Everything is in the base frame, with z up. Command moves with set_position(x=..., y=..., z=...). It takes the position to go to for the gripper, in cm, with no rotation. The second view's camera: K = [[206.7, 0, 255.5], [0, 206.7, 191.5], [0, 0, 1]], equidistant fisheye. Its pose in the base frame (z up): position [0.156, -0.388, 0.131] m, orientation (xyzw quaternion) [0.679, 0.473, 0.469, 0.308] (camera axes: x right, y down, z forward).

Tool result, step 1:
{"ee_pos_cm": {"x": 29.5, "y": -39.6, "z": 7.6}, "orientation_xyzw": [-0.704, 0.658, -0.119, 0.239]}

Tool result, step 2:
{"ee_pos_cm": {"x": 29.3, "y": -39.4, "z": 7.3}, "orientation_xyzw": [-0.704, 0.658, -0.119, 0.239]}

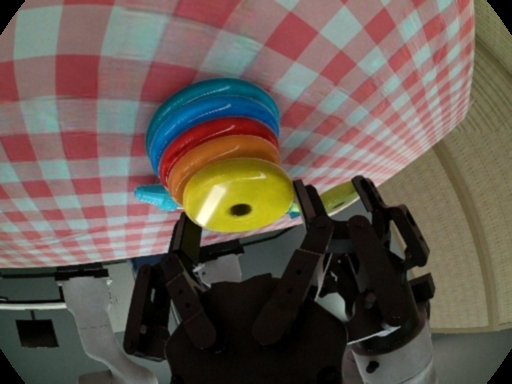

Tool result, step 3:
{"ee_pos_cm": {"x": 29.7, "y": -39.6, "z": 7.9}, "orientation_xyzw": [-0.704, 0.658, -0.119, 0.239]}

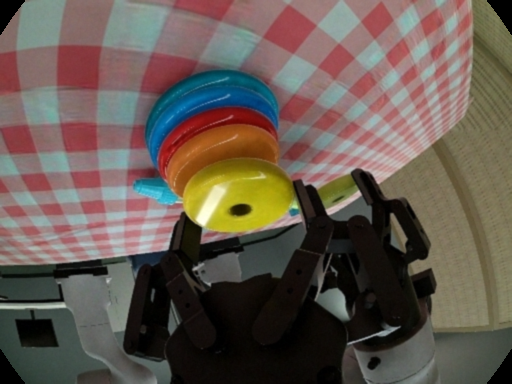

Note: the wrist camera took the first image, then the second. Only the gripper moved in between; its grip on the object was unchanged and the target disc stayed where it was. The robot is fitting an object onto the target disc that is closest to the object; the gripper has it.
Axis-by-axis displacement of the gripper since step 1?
{"x": 0.2, "y": 0.0, "z": 0.3}
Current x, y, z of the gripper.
{"x": 29.7, "y": -39.6, "z": 7.9}
